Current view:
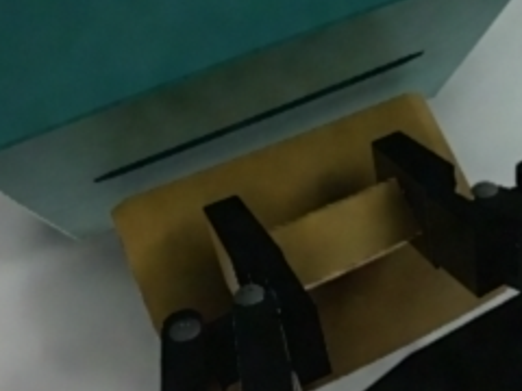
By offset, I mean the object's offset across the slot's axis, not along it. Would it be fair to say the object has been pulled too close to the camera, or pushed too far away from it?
pushed
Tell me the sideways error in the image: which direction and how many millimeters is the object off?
Left, 1.5 mm
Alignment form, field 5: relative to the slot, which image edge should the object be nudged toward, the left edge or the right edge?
Right edge
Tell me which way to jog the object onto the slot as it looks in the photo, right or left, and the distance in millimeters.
Right, 1.5 millimeters
